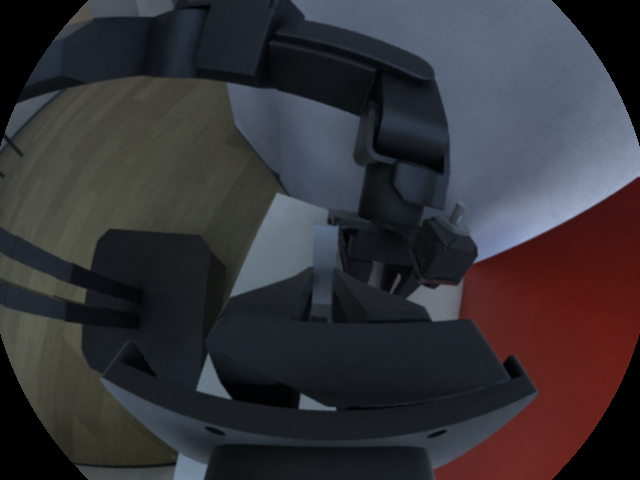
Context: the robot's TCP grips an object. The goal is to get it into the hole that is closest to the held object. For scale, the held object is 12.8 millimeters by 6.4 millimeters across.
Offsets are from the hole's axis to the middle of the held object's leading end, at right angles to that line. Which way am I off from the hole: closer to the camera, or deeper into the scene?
Closer to the camera.
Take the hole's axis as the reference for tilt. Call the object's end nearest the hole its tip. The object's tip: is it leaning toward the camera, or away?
away
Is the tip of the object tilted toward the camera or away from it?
away
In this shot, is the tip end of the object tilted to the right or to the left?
It's tilted to the right.
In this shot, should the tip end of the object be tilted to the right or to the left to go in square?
It should be tilted to the left.
